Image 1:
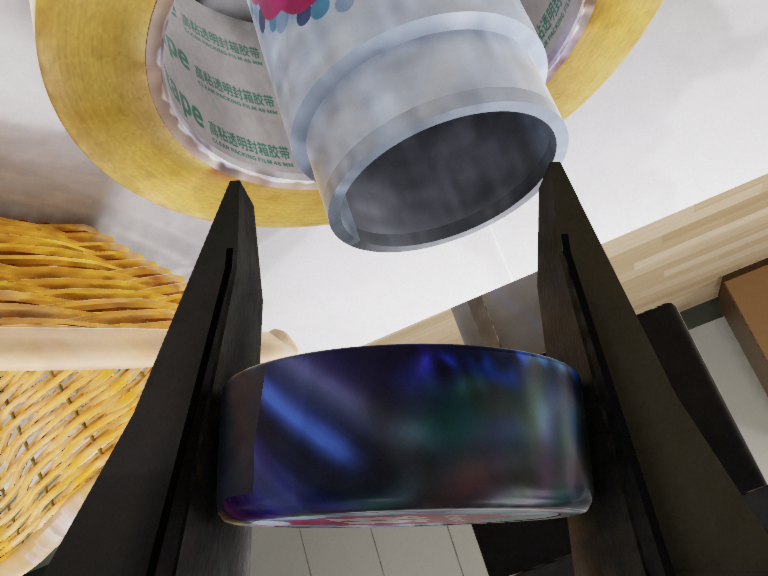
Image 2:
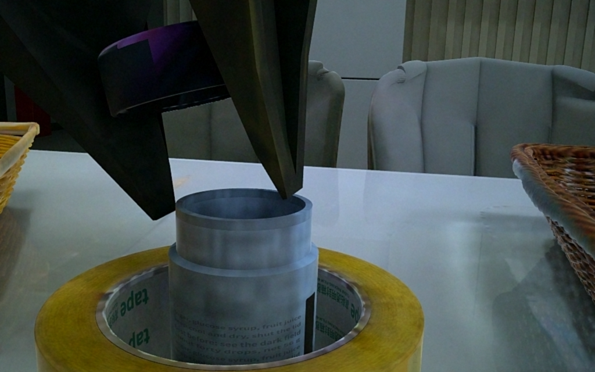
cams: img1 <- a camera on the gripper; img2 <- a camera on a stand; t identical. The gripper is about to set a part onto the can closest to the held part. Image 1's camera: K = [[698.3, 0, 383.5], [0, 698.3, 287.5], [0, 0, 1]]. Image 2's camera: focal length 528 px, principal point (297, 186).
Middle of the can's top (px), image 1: (449, 187)
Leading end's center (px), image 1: (400, 391)
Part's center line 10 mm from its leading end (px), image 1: (403, 464)
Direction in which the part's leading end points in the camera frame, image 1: [-0.03, -0.93, 0.36]
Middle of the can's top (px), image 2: (244, 202)
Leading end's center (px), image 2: (196, 99)
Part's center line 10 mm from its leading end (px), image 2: (188, 65)
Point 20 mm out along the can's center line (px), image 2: (245, 134)
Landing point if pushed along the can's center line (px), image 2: (197, 194)
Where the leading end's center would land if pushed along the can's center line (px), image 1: (344, 218)

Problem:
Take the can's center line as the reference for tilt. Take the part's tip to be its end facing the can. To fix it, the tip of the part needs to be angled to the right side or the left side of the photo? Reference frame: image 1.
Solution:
It needs to be angled to the left side.

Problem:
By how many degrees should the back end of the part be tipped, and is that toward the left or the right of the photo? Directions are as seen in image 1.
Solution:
16°, toward the right.
